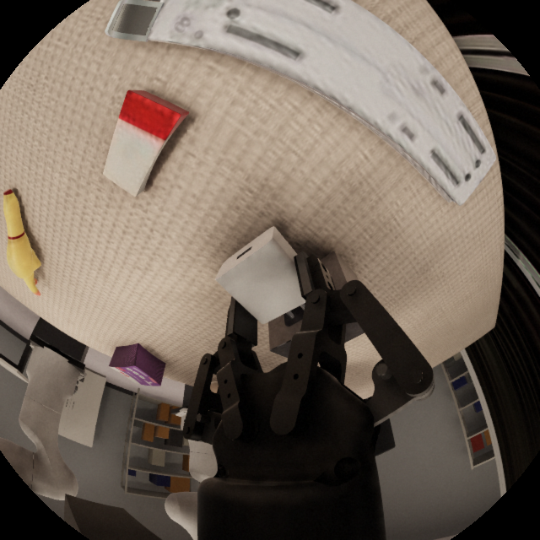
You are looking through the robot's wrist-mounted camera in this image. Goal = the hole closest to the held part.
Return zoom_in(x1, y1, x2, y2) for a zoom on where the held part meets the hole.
zoom_in(180, 200, 380, 400)
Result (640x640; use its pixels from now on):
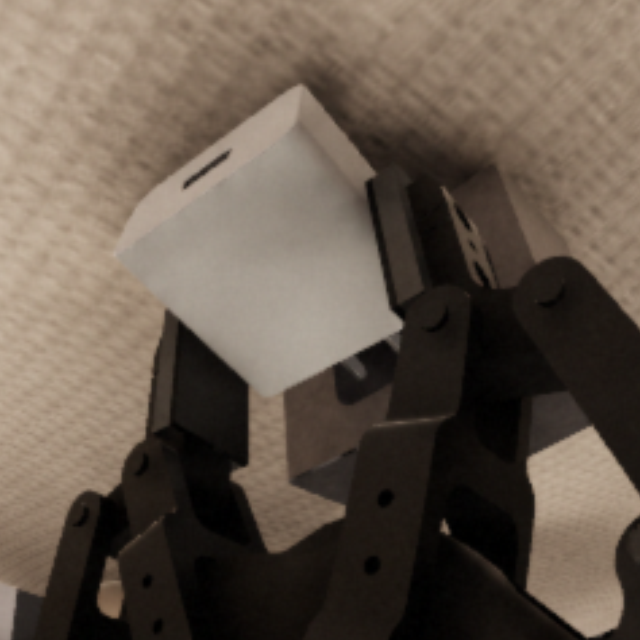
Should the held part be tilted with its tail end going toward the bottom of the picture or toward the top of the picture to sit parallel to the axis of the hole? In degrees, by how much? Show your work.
Leading end at (385, 365)
50 mm back along its center line: (251, 220)
If it were straight, that would be at (231, 267)
The difference has a component of 49.3 px toward the top of the picture
At about 4.87 px/mm, that's 49.3 / 4.87 = 10.1 mm
Its tail end leans asin(10.1 / 50) = 12° that way, so its leading end points toward the bottom of the picture
Final answer: down, 12°
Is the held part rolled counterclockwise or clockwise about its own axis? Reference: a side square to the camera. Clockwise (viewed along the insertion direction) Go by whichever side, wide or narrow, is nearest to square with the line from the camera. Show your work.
Across its leading end, its midline runs from (361, 377) to (410, 352)
Square to the camera, that would run from (363, 385) to (406, 345)
So it's rolled about 27° clockwise
Final answer: clockwise
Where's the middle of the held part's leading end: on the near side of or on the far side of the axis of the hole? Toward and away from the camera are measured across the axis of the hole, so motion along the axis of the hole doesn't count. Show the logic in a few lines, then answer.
Leading end at (385, 365), hole at (409, 322)
Gap along the axis ≈ 2.9 mm
Pushed straight in, it lands at (392, 369)
Its miss has a component of 12.4 px to the near side
Scale that way ≈ 2.8 px/mm
Offset = 12.4 / 2.8 = 4.4 mm
Final answer: near side
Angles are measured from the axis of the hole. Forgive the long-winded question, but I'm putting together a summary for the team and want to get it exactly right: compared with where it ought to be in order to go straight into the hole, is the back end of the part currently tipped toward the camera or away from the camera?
Away
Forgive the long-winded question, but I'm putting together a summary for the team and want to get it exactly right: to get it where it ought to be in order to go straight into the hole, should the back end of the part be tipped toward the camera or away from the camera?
Toward
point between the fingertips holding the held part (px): (301, 274)
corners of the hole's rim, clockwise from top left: (328, 326), (480, 228), (509, 315), (337, 412)
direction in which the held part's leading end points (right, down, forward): [0.62, 0.69, 0.36]
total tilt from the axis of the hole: 14°
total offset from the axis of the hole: 12.8 mm
